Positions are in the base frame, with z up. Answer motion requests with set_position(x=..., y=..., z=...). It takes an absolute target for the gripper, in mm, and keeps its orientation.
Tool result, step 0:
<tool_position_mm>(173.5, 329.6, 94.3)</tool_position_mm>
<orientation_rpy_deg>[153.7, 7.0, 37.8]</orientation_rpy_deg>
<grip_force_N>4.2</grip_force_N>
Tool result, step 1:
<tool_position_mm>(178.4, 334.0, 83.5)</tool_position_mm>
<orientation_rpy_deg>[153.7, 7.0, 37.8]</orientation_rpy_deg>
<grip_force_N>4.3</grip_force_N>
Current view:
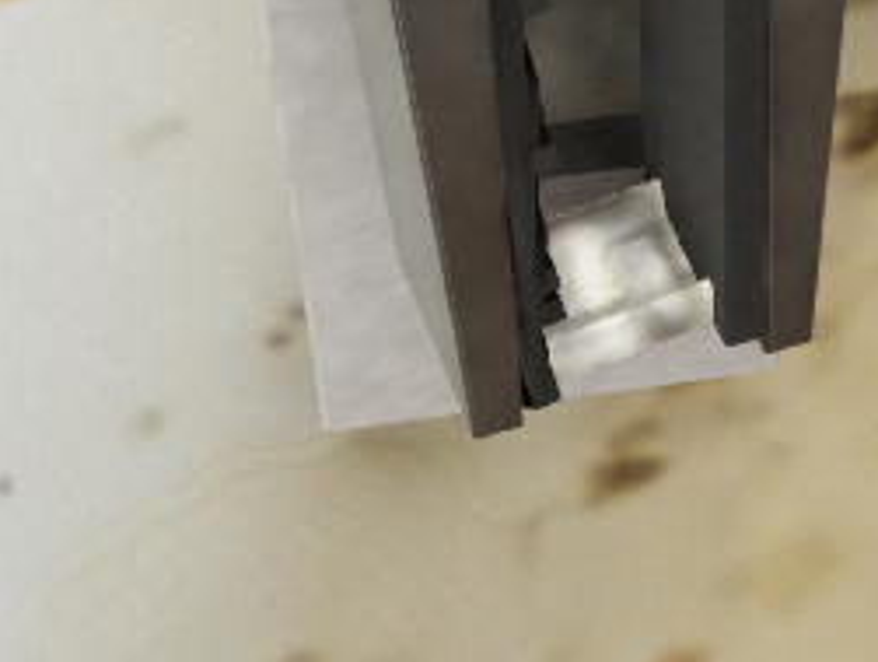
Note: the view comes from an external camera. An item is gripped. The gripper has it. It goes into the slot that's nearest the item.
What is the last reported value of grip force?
4.3 N
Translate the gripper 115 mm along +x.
set_position(x=293.4, y=334.0, z=83.5)
